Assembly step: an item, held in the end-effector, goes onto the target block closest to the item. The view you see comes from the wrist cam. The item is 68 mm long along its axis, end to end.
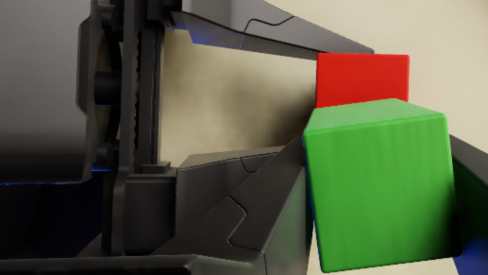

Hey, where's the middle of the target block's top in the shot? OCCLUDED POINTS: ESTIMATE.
[361, 99]
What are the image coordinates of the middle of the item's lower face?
[359, 145]
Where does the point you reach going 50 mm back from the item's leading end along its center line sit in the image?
[374, 176]
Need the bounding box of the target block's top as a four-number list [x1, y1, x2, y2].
[313, 51, 410, 149]
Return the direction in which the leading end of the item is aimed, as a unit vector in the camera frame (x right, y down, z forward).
[0.01, -0.08, 1.00]
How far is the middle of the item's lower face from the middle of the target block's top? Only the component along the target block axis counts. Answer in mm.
Can't tell exactly from nearly end-on: probably 0 to 15 mm. A look from the side would help.
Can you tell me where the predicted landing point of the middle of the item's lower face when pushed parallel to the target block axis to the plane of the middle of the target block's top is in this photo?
[359, 144]
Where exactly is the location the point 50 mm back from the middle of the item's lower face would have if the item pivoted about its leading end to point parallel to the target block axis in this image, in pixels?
[350, 157]
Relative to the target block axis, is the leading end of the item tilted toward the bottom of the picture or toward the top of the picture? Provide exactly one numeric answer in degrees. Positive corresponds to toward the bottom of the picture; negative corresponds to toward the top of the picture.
-4.8
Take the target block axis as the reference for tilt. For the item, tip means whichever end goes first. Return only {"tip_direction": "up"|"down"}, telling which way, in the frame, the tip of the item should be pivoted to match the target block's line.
{"tip_direction": "down"}
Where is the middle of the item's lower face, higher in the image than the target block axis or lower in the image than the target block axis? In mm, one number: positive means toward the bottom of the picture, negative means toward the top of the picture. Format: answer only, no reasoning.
15.2
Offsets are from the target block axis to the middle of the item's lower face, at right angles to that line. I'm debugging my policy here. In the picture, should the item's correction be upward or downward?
Upward
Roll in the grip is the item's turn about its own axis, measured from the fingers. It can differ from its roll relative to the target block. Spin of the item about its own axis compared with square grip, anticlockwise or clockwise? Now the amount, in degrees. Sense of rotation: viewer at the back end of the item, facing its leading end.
anticlockwise, 5.8°
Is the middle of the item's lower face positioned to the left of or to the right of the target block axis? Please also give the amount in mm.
left, 0.4 mm
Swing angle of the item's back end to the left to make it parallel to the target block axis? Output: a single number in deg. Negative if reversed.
6.1
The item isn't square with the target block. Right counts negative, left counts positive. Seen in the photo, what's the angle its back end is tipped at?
-6.1°
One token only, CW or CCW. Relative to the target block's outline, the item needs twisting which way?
CW
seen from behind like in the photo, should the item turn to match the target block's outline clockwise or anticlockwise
clockwise
